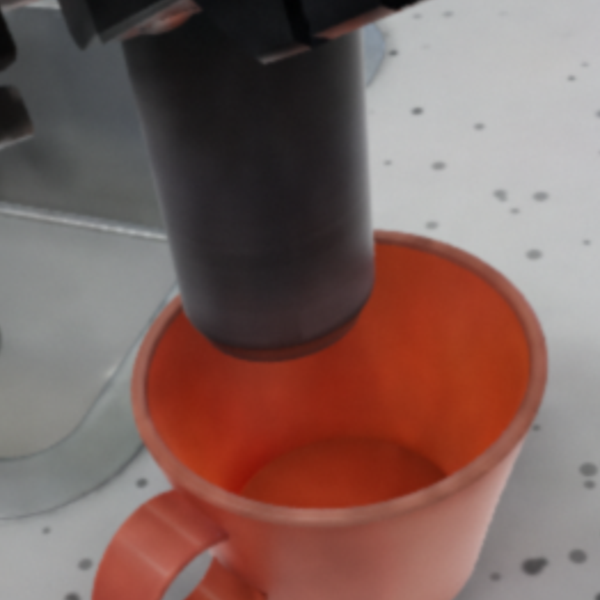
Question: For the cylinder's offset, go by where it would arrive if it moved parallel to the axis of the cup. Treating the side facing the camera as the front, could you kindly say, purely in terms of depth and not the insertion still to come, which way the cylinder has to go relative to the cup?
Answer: Toward the front
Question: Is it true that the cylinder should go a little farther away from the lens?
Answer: No
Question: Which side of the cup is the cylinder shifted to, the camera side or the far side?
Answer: The far side, 9 mm.
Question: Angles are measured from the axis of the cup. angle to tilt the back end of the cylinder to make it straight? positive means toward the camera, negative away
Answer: +3°
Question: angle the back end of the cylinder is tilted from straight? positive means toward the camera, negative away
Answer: -3°
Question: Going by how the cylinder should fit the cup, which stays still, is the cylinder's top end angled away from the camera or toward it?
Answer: The top end is angled 3 degrees away from the camera.
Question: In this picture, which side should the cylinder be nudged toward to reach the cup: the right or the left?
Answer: It should be nudged toward the right.
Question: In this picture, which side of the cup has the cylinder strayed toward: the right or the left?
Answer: It has strayed toward the left.
